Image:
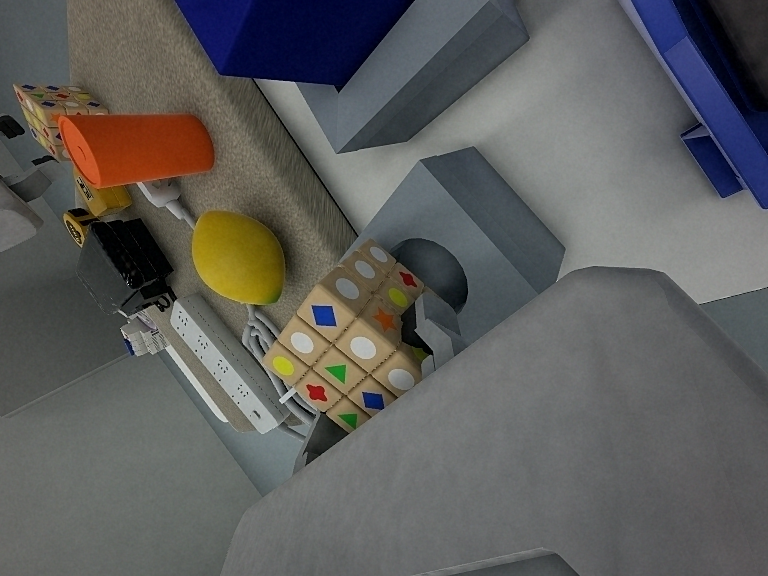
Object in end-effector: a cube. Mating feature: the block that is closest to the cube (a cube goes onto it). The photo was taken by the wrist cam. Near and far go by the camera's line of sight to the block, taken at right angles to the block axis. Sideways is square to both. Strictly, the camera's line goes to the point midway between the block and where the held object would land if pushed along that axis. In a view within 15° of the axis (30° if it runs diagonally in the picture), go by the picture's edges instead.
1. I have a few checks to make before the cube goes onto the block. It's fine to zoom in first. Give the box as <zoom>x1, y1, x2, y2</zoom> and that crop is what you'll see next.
<zoom>180, 60, 580, 460</zoom>
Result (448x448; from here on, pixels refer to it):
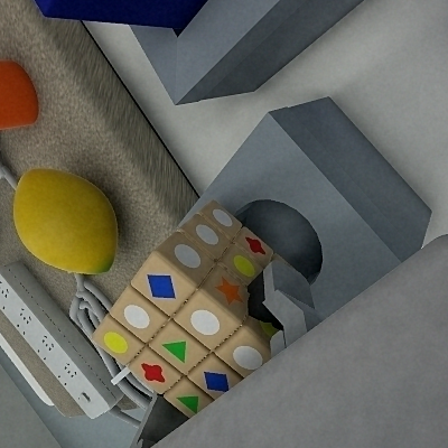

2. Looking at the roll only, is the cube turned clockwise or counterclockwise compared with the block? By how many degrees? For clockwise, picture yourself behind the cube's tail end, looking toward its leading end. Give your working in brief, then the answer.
Across its leading end, its midline runs from (182, 237) to (267, 309)
Matched to the block, that would run from (184, 235) to (265, 311)
So it's rolled about 4° counterclockwise
So: 4° counterclockwise

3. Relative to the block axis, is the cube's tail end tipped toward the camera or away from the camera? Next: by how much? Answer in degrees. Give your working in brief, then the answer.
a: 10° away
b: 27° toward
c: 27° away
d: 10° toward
If it were straight, the cube would be seen about 45° from end-on
It's seen about 35° from end-on
Its tail end leans 45 - 35 = 10° toward the camera, so its leading end points away from the camera
So: d

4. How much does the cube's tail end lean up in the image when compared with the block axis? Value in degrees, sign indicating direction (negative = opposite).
-10

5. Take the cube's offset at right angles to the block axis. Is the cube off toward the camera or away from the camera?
away from the camera

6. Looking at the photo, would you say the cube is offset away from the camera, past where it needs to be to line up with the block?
Yes
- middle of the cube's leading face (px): (225, 274)
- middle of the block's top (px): (271, 249)
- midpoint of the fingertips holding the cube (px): (223, 324)
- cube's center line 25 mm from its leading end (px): (208, 301)
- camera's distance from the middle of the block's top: 17.6 cm
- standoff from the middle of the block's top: 17.0 mm
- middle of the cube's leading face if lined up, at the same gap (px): (255, 264)
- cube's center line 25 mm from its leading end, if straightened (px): (195, 299)
